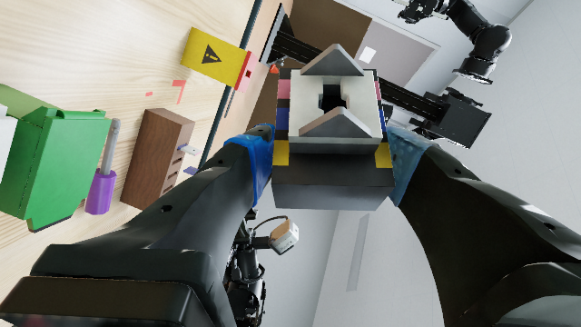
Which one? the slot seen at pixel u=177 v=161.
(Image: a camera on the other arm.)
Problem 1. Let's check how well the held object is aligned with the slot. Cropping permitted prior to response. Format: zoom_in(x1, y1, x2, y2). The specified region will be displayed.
zoom_in(140, 120, 240, 220)
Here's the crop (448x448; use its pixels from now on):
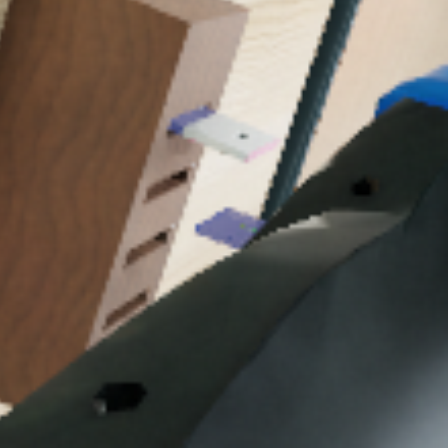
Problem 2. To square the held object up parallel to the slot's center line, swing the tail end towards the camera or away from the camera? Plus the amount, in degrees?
Away, 1 deg
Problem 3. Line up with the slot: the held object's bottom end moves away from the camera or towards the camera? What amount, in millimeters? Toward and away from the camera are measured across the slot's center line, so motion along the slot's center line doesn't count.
Unclear from this view: probably between 13 mm towards and 4 mm away. I'd look again from closer, or from another side.
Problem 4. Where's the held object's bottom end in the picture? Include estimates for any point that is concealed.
[210, 219]
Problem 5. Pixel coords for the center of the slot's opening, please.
[167, 185]
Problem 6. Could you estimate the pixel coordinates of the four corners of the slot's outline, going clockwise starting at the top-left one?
[149, 186], [190, 166], [184, 183], [143, 204]
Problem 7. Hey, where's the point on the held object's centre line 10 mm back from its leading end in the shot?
[238, 229]
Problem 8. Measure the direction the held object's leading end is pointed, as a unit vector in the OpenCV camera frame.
[-0.94, -0.35, -0.04]
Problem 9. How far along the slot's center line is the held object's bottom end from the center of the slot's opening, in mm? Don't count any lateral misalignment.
15 mm
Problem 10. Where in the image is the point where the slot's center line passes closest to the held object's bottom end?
[208, 202]
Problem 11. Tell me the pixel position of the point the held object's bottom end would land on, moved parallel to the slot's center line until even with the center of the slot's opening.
[170, 202]
